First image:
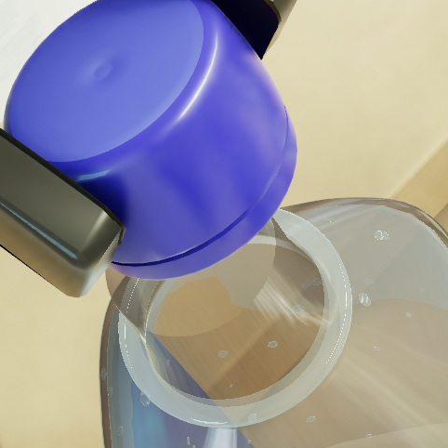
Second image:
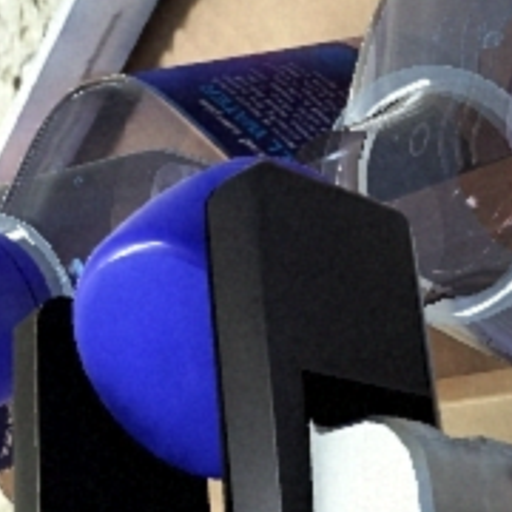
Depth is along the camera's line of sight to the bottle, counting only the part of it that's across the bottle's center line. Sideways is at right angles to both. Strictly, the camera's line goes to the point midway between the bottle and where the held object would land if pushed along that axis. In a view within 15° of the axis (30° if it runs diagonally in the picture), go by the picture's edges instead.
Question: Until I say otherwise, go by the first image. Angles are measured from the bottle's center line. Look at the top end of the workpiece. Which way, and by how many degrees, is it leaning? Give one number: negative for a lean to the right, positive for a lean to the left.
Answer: +2.6°
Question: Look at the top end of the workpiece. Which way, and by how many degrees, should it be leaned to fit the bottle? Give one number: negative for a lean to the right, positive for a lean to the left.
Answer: -2.6°
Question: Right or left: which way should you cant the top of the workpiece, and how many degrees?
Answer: Right, 2.6 degrees
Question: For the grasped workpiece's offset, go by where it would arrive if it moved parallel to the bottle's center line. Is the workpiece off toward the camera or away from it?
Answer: away
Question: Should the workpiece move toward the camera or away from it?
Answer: toward
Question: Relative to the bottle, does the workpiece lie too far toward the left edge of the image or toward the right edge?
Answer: It lies too far toward the right edge.
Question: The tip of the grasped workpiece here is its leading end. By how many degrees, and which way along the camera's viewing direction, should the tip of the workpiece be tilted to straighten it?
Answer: 11.8° away from the camera
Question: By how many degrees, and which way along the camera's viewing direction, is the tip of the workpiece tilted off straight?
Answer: 11.8° toward the camera
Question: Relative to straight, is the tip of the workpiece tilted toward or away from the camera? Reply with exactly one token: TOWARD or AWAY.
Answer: TOWARD
